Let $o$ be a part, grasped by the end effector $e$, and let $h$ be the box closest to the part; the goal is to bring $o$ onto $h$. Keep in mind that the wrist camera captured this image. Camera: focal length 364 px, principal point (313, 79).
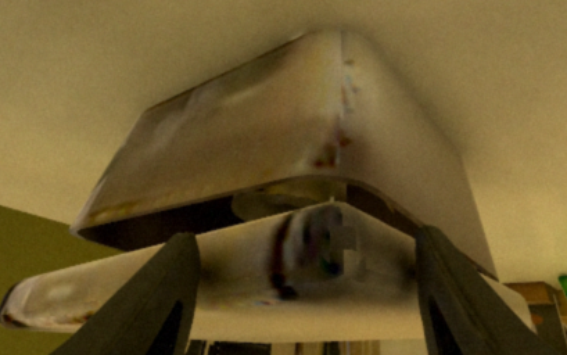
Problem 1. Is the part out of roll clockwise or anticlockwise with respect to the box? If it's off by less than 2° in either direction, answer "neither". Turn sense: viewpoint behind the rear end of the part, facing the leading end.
neither
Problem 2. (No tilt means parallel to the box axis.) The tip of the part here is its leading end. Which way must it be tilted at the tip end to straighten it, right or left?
right
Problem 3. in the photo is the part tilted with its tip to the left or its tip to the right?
left
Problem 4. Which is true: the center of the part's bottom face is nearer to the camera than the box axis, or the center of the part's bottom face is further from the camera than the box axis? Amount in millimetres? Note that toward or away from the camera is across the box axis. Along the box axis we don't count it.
Can't tell exactly from this view: probably between 9.0 mm nearer and 6.0 mm further. I'd look again from closer, or from another side.
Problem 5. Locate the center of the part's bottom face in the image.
(283, 284)
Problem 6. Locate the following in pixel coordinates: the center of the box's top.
(286, 259)
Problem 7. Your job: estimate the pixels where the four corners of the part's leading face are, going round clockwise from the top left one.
(18, 277), (339, 194), (519, 289), (266, 311)
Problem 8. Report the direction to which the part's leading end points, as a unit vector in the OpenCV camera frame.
[0.00, -0.79, 0.62]
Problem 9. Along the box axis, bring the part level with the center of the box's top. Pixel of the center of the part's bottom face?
(286, 258)
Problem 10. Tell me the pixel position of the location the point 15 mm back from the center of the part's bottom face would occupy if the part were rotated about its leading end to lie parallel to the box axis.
(279, 318)
